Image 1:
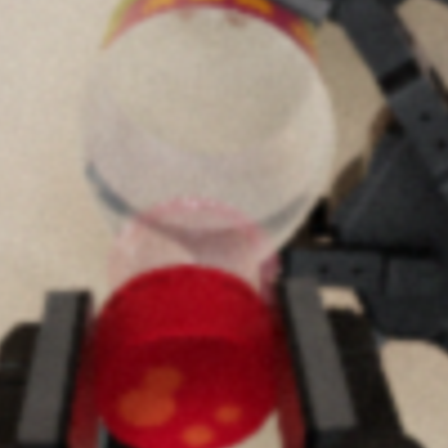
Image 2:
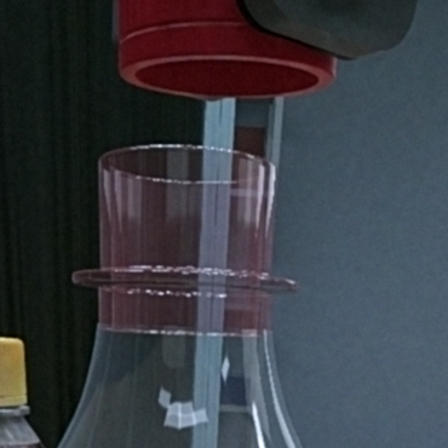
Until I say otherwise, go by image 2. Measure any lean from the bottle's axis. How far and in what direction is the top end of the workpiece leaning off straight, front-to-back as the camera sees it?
6° toward the camera
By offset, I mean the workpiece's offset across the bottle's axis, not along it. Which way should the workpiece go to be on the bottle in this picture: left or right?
left
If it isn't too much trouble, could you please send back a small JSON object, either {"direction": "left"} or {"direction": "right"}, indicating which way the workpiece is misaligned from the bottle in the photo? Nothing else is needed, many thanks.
{"direction": "right"}
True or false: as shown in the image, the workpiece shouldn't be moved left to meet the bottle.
False
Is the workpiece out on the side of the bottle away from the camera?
Yes
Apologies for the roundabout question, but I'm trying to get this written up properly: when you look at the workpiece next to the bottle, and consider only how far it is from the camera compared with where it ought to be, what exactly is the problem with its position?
It's too far from the camera
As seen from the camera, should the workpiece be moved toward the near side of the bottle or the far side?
near
